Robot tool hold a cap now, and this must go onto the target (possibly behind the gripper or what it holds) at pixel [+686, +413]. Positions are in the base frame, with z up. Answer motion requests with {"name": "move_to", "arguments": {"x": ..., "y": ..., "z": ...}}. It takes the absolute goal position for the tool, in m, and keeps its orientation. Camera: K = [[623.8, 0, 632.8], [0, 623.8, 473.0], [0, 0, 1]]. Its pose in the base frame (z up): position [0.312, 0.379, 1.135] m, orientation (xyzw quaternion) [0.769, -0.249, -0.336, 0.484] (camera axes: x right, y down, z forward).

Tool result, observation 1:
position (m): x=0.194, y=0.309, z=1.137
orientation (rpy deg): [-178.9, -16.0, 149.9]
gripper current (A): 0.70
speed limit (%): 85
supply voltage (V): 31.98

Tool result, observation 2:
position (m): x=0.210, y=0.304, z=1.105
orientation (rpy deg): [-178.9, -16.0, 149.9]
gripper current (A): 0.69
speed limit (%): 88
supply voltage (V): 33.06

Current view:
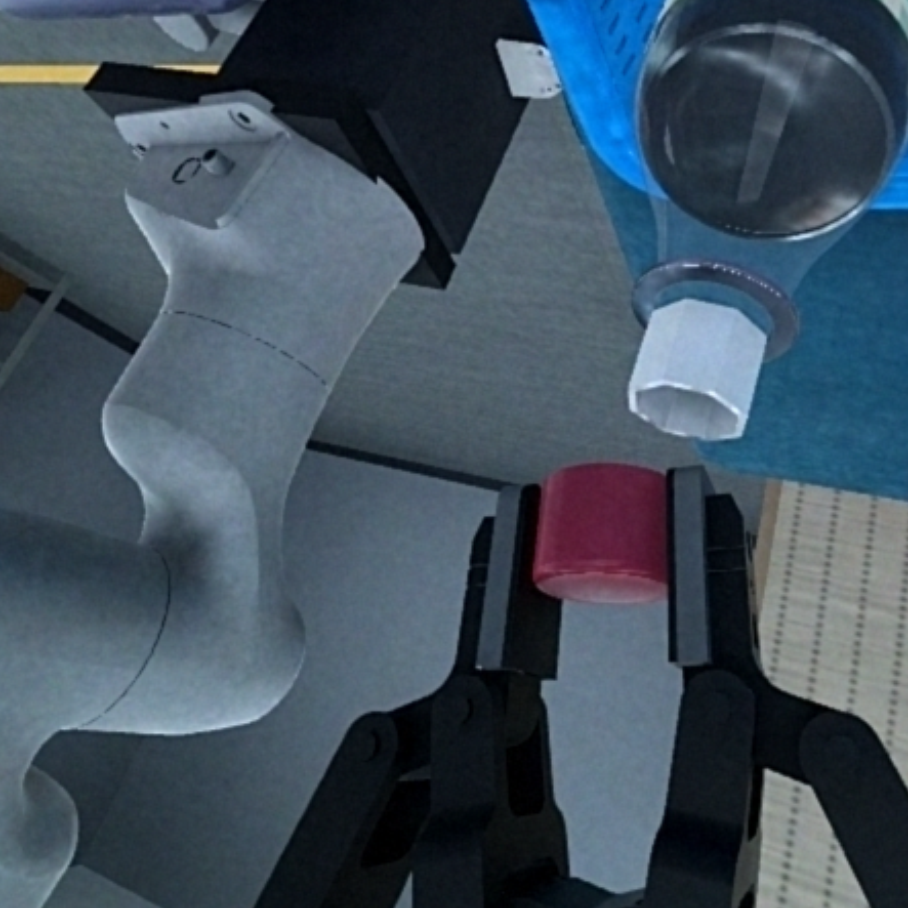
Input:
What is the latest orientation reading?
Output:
[-178.9, -16.0, 149.9]
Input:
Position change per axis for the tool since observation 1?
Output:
x=0.016, y=-0.005, z=-0.032
